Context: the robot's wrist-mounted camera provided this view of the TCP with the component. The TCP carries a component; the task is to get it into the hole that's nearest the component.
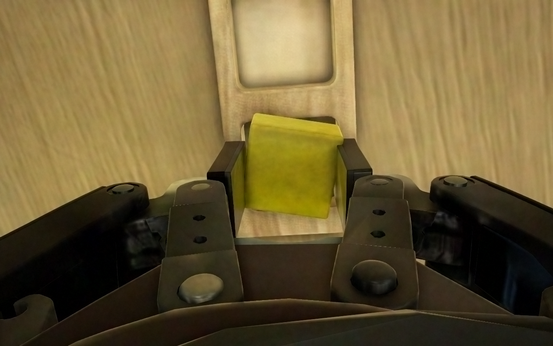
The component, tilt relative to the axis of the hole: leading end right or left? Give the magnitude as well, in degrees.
0°
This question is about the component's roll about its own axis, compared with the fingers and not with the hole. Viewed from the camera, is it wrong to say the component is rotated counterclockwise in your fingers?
Yes
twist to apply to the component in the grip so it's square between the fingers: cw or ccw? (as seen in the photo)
ccw
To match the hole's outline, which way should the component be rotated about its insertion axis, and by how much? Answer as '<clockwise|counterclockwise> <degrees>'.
counterclockwise 12
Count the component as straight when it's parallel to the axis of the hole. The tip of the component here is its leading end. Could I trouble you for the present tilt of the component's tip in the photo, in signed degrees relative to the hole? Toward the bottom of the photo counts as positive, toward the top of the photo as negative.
-4°
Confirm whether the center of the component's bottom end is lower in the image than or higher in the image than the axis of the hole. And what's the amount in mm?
Higher, 7.2 mm
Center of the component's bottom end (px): (290, 157)
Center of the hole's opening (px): (292, 165)
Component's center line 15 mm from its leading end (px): (290, 171)
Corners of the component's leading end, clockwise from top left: (254, 112), (339, 124), (324, 200), (244, 189)
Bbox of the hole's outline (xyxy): [239, 115, 342, 211]
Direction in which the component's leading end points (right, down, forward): [0.03, -0.35, 0.94]
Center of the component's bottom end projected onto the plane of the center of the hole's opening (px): (290, 148)
